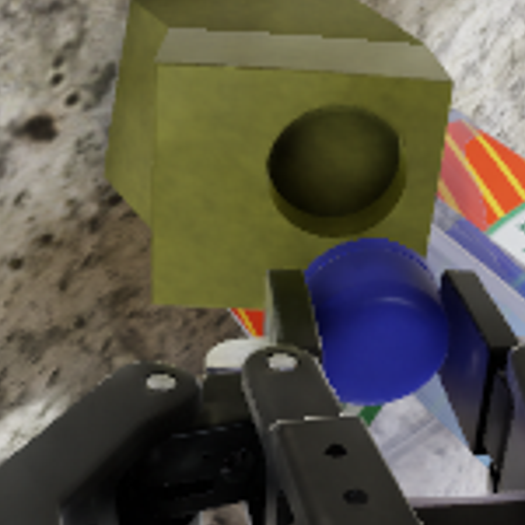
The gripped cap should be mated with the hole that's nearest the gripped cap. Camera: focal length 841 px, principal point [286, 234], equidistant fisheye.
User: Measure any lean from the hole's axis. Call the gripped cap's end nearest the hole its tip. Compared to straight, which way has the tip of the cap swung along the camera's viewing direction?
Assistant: Toward the camera
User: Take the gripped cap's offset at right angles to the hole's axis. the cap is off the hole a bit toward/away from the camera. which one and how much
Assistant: away, 18.3 mm
